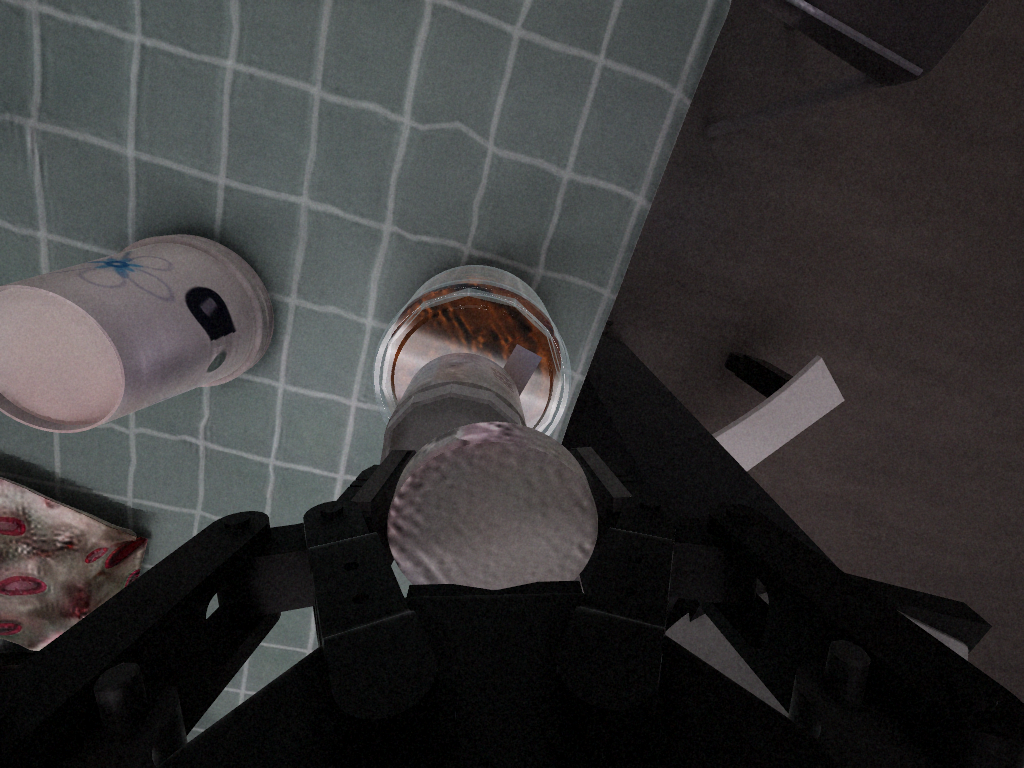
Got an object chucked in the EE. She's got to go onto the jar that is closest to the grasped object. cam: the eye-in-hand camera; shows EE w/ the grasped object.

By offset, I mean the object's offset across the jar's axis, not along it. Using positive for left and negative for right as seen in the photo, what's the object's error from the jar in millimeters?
-12.1 mm
